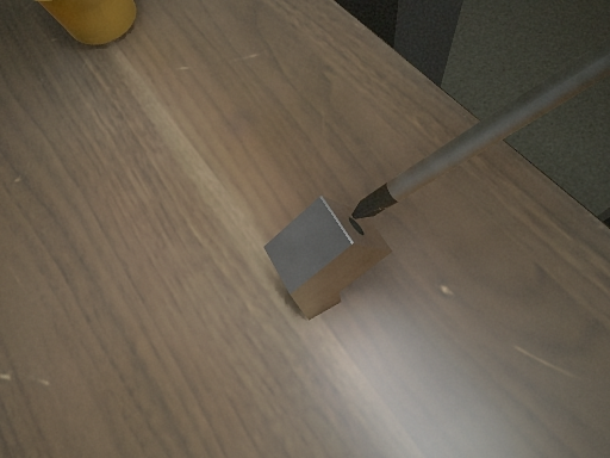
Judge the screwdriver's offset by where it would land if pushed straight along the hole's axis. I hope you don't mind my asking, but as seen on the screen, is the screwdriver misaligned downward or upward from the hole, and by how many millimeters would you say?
Upward, 2.7 mm
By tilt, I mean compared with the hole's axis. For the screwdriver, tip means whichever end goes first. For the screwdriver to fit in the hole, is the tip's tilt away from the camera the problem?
Yes
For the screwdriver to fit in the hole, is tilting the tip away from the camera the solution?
No
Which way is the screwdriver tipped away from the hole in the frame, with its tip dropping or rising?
rising
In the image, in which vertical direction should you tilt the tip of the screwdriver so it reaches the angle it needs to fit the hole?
Down
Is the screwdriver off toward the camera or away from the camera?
toward the camera
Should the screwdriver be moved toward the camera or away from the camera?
away from the camera
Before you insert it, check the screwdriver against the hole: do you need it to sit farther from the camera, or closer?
Farther
